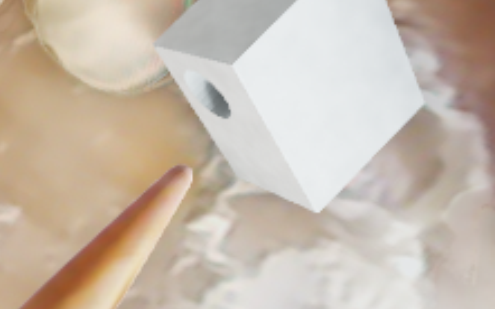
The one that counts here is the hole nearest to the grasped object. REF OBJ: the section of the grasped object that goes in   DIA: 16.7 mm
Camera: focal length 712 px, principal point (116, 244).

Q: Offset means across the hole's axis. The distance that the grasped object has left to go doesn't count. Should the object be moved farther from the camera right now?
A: Yes
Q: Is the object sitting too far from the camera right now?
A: No
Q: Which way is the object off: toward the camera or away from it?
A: Toward the camera, 4.0 mm.
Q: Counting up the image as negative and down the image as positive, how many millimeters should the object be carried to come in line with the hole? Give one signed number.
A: -10.2 mm
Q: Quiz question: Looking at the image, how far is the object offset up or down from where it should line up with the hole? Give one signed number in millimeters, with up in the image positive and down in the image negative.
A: -10.2 mm
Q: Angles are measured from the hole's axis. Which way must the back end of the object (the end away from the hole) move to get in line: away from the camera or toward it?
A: Away from the camera
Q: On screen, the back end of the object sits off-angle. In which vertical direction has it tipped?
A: Down
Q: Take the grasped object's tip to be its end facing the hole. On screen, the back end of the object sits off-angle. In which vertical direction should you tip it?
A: Up
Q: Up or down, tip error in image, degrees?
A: Up 5°
